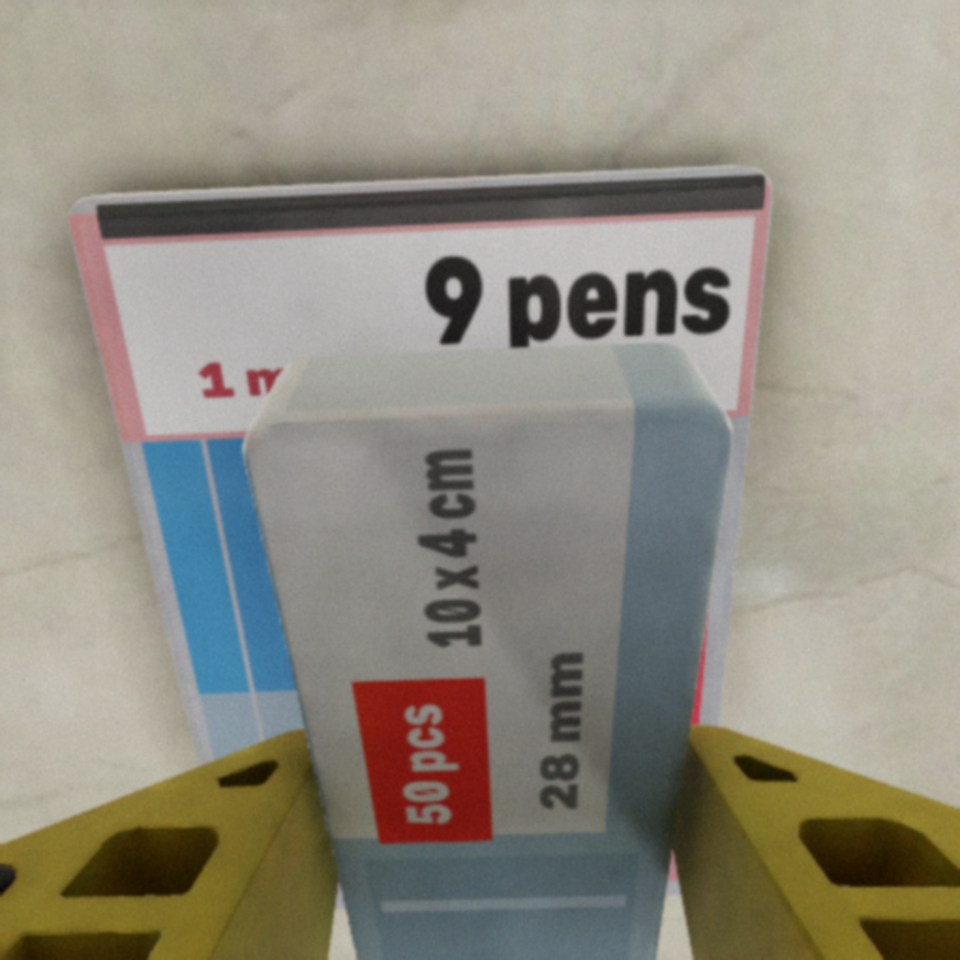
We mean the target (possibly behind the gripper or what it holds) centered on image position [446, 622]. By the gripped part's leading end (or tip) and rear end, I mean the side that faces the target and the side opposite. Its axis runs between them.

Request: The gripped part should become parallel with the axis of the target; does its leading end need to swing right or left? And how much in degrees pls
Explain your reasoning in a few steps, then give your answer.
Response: Leading end at [498, 730]
10 mm back along its center line: [500, 801]
If it were straight, that would be at [501, 793]
The difference has a component of 0.3 px left
At about 9.02 px/mm, that's 0.3 / 9.02 = 0.0 mm
Its rear end leans asin(0.0 / 10) = 0° that way
So: 0°
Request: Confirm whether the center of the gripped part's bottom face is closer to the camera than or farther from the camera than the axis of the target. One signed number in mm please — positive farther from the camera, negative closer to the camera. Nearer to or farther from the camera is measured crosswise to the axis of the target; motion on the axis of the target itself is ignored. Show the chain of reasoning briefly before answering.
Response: Leading end at [498, 730], target at [446, 622]
Gap along the axis ≈ 36.1 mm
Pushed straight on, it lands at [491, 579]
Its miss has a component of 43.7 px closer to the camera
Scale that way ≈ 5.11 px/mm
Offset = 43.7 / 5.11 = 8.6 mm
So: -8.6
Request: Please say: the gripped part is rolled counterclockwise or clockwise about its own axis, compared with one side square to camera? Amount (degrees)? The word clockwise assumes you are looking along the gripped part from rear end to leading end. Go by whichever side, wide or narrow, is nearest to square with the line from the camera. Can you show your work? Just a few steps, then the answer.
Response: Across its leading end, its midline runs from [343, 734] to [654, 725]
Square to the camera, that would run from [343, 734] to [654, 726]
So it's rolled about 0°
So: 0°
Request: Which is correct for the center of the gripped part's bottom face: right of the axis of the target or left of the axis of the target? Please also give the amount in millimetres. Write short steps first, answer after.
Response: Leading end at [498, 730], target at [446, 622]
Gap along the axis ≈ 36.1 mm
Pushed straight on, it lands at [491, 579]
Its miss has a component of 44.8 px right
Scale that way ≈ 5.96 px/mm
Offset = 44.8 / 5.96 = 7.5 mm
So: 7.5 mm right
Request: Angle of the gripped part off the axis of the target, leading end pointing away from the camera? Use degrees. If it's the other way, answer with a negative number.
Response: -8
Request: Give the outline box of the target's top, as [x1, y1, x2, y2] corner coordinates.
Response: [56, 167, 779, 918]
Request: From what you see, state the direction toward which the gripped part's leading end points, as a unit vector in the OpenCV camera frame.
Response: [0.00, -0.52, 0.86]
